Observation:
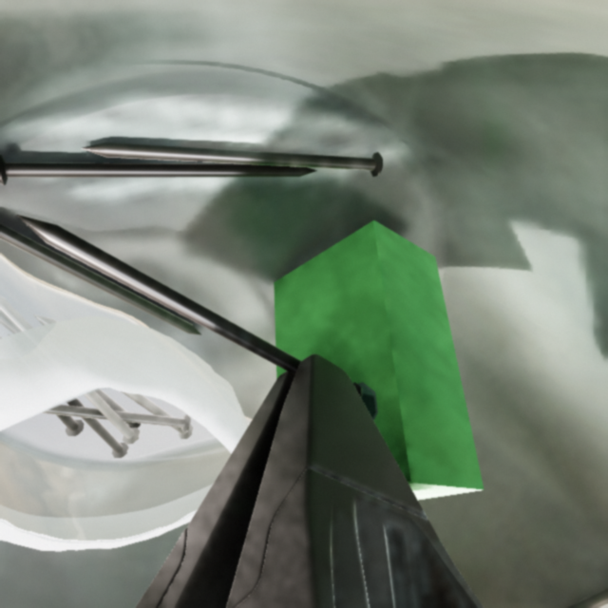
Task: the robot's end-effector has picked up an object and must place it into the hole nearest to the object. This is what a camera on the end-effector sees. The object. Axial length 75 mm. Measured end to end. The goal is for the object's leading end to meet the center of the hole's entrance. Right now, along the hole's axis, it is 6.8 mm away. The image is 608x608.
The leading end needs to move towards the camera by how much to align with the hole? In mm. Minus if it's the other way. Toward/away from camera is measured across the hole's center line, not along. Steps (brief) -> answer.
Leading end at (353, 397), hole at (357, 408)
Gap along the axis ≈ 6.8 mm
Pushed straight in, it lands at (372, 402)
Its miss has a component of 13.1 px nearer to the camera
Scale that way ≈ 3.19 px/mm
Offset = 13.1 / 3.19 = 4.1 mm
=> -4.1

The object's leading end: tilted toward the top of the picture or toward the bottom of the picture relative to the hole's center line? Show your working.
Leading end at (353, 397)
50 mm back along its center line: (161, 293)
If it were straight, that would be at (148, 347)
The difference has a component of 57.0 px toward the top of the picture
At about 5.94 px/mm, that's 57.0 / 5.94 = 9.6 mm
Its back end leans asin(9.6 / 50) = 11° that way, so its leading end points toward the bottom of the picture
=> Down

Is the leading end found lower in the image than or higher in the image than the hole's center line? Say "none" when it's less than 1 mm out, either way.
Higher

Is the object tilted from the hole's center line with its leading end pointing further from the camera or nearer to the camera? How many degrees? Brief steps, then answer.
If it were straight, the object would be seen about 43° from end-on
It's seen about 48° from end-on
Its back end leans 48 - 43 = 5° further from the camera, so its leading end points nearer to the camera
=> Nearer, 5°

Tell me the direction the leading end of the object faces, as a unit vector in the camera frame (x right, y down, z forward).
[0.72, 0.46, 0.52]
